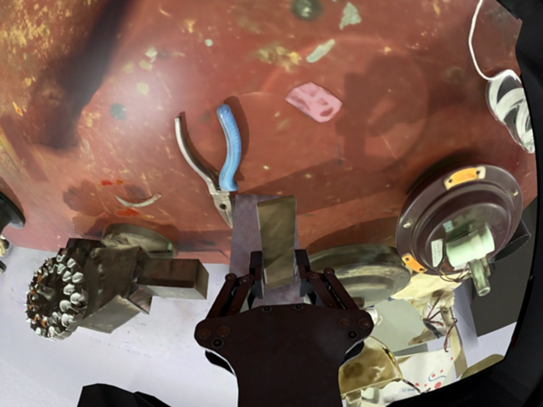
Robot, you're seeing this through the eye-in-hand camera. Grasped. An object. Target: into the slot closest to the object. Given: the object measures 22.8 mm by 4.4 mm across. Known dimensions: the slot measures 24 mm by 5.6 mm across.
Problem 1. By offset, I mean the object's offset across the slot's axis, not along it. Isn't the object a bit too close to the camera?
Yes
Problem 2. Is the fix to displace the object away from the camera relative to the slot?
Yes
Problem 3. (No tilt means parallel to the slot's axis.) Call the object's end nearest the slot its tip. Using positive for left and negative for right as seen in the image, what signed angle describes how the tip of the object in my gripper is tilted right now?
-9°
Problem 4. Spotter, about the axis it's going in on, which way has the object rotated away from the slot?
Counterclockwise
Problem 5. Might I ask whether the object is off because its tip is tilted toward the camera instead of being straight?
Yes
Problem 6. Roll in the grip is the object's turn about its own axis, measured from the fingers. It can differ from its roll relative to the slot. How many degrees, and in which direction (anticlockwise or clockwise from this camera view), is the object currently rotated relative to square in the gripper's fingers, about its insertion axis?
15°, anticlockwise
